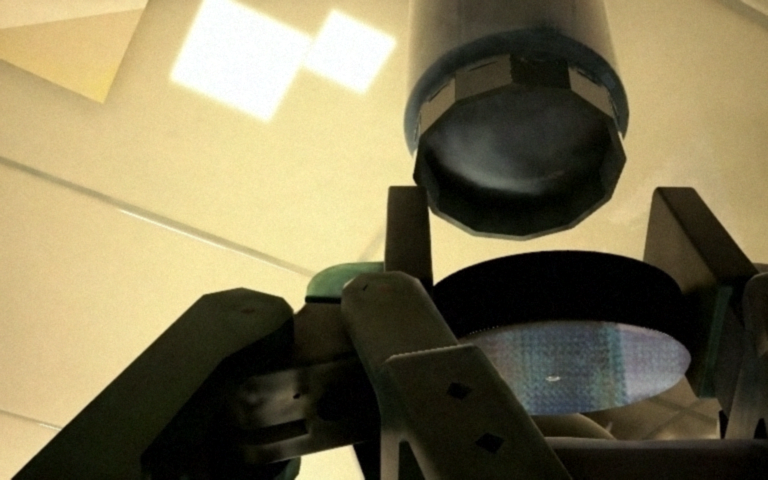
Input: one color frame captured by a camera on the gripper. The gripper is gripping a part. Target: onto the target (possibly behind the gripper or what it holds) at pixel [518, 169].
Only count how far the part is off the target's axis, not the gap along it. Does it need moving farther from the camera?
No.
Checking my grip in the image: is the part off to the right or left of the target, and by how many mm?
Right, 2.9 mm
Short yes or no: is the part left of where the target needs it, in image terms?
No
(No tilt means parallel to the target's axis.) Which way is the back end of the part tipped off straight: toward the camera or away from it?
The back end is tipped away from the camera.
